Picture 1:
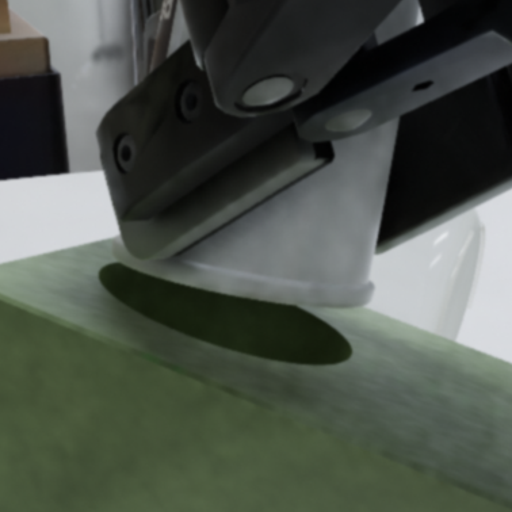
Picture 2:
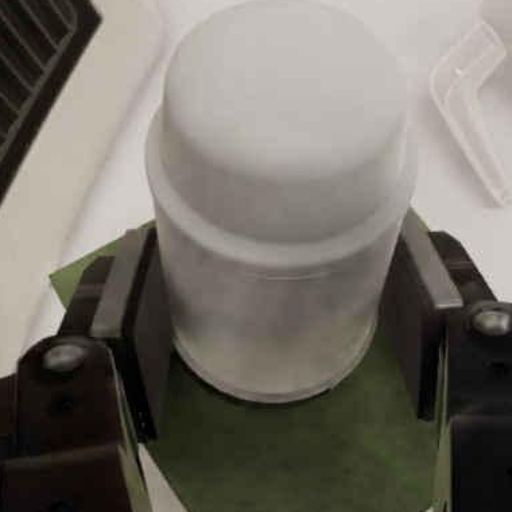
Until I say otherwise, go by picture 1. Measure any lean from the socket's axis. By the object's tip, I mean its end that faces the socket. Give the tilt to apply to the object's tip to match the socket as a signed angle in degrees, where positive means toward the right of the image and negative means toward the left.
-6°
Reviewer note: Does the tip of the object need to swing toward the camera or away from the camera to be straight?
The tip needs to swing 5° away from the camera.
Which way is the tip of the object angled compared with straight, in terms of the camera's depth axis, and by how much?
Toward the camera, 5°
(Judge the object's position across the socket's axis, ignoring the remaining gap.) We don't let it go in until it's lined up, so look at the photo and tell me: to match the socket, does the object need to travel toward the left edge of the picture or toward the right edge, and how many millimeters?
Toward the left edge, 0.6 mm
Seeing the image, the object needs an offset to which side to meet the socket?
The left
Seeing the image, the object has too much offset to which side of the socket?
The right
